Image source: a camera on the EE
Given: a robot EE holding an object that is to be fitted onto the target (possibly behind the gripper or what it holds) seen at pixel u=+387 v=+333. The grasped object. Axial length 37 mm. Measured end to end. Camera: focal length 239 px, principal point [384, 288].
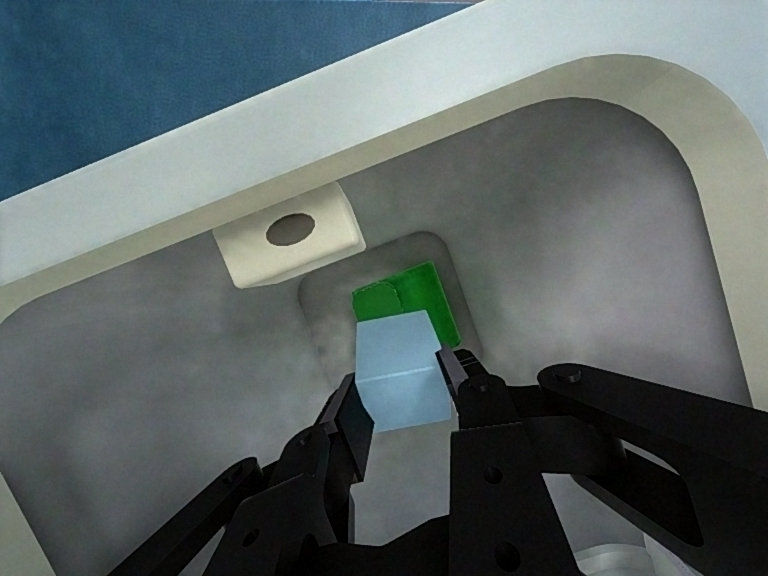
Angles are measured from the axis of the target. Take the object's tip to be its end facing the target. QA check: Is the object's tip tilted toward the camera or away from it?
The tip is tilted 25° toward the camera.
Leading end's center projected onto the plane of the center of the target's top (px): [395, 332]

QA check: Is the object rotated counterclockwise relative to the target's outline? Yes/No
No

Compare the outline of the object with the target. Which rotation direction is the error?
Clockwise

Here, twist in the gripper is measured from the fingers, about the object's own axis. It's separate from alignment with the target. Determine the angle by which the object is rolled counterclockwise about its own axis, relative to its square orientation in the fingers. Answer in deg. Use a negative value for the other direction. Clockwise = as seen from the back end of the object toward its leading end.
-11
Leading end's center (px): [396, 341]
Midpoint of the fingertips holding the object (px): [403, 384]

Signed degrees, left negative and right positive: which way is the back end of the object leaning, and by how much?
+4°

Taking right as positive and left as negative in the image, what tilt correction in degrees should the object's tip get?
4°
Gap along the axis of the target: 17.1 mm
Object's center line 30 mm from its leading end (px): [404, 387]

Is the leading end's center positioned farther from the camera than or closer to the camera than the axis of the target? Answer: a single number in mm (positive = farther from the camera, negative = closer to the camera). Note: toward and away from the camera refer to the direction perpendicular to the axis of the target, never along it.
-0.2

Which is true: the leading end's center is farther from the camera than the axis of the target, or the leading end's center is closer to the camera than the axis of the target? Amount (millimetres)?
Closer, 0.2 mm
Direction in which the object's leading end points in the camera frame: [-0.08, -0.49, 0.87]
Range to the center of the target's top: 15.0 cm
